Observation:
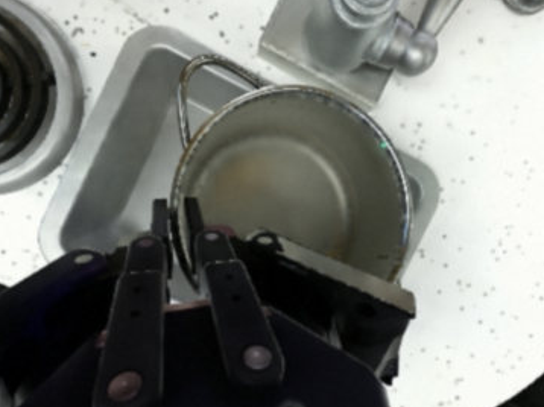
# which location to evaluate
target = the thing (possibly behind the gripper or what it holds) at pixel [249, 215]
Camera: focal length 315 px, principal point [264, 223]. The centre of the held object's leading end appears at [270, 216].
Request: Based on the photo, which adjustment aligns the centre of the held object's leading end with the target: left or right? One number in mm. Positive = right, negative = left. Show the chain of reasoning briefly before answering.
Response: Leading end at [270, 216], target at [249, 215]
Gap along the axis ≈ 13.4 mm
Pushed straight in, it lands at [268, 215]
Its miss has a component of 19.3 px right
Scale that way ≈ 1.37 px/mm
Offset = 19.3 / 1.37 = 14.1 mm
Final answer: -14.1
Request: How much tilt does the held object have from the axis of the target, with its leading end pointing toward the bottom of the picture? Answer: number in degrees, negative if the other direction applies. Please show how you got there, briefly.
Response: Leading end at [270, 216]
50 mm back along its center line: [296, 214]
If it were straight, that would be at [279, 221]
The difference has a component of 6.8 px toward the top of the picture
At about 1.87 px/mm, that's 6.8 / 1.87 = 3.6 mm
Its back end leans asin(3.6 / 50) = 4° that way, so its leading end points toward the bottom of the picture
Final answer: 4
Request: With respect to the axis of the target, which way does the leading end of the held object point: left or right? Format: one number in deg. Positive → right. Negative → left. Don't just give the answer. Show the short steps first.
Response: Leading end at [270, 216]
50 mm back along its center line: [296, 214]
If it were straight, that would be at [279, 221]
The difference has a component of 17.3 px right
At about 1.86 px/mm, that's 17.3 / 1.86 = 9.3 mm
Its back end leans asin(9.3 / 50) = 11° that way, so its leading end points left
Final answer: -11
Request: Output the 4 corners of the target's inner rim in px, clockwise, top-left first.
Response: [150, 39], [428, 185], [336, 370], [54, 247]
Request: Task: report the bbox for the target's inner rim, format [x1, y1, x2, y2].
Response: [54, 39, 428, 370]
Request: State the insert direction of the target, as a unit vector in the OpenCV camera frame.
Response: [-0.08, -0.07, 0.99]
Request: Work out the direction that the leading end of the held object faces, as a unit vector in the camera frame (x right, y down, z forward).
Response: [-0.26, 0.00, 0.96]
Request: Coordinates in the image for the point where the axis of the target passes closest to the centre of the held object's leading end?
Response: [249, 216]
